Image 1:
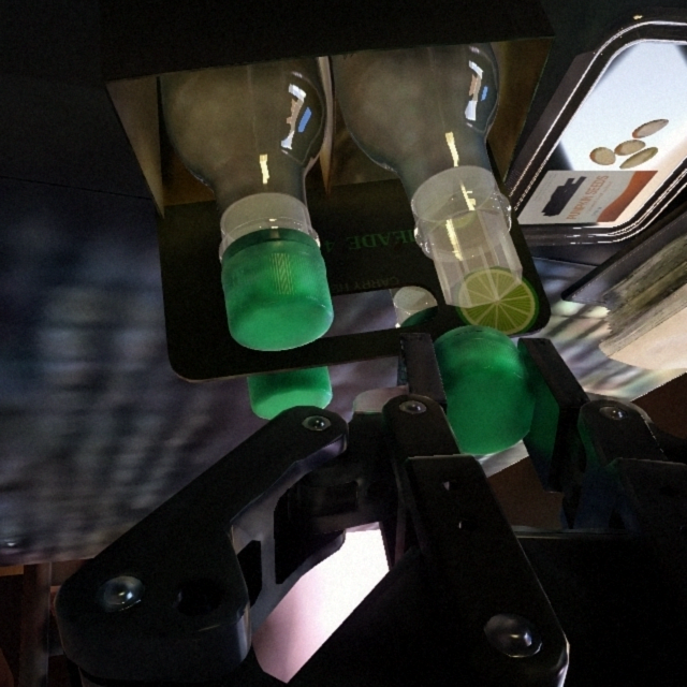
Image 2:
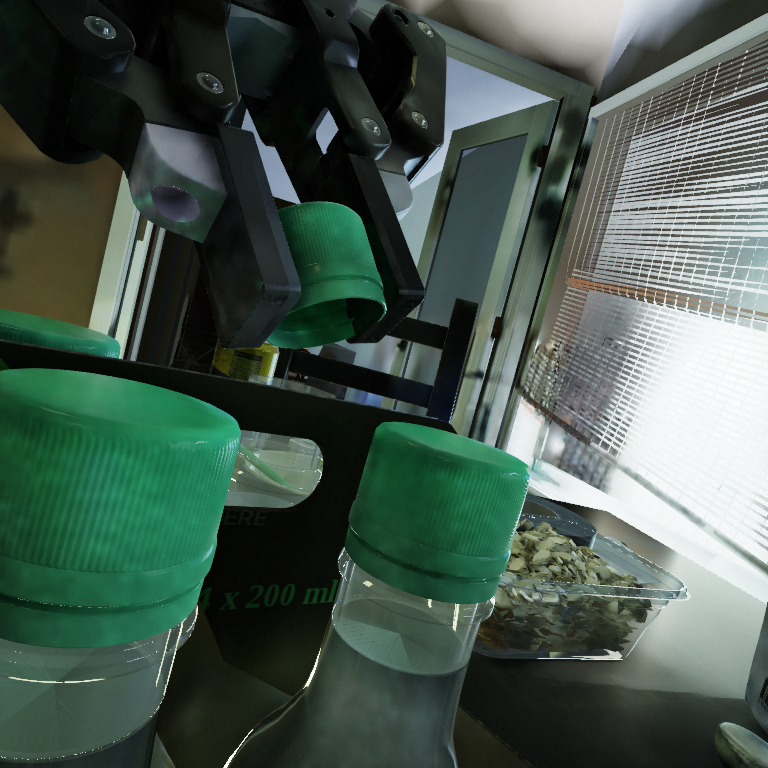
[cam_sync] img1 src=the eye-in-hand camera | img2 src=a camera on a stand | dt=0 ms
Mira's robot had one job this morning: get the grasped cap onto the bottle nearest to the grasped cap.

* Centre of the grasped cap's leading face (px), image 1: [470, 367]
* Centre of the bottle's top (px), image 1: [483, 286]
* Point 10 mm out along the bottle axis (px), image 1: [494, 320]
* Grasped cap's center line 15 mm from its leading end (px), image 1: [479, 400]
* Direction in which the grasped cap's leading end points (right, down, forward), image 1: [0.03, -0.50, 0.87]
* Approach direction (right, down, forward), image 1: [-0.18, -0.88, 0.44]
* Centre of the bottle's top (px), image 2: [293, 386]
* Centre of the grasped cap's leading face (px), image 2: [326, 324]
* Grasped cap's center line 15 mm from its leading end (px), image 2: [309, 258]
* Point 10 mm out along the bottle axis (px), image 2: [305, 343]
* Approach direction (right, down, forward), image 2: [-0.26, 0.96, 0.08]
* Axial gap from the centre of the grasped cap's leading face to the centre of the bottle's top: 15.5 mm
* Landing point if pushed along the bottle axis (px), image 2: [306, 398]
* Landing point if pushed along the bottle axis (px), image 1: [455, 316]
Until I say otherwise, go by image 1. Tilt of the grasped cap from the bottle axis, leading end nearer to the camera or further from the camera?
Further
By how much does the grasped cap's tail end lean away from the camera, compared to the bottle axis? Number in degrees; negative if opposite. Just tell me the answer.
-35
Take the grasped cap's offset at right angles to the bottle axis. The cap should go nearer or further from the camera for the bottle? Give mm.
Nearer, 11.4 mm.
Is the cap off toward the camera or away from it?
away
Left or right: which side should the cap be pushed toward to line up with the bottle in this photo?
right
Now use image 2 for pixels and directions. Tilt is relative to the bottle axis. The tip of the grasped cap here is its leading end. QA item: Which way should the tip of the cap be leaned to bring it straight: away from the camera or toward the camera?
The tip should be leaned 24° away from the camera.
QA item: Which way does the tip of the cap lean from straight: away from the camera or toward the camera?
The tip leans 24° toward the camera.
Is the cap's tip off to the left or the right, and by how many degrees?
The right, 27°
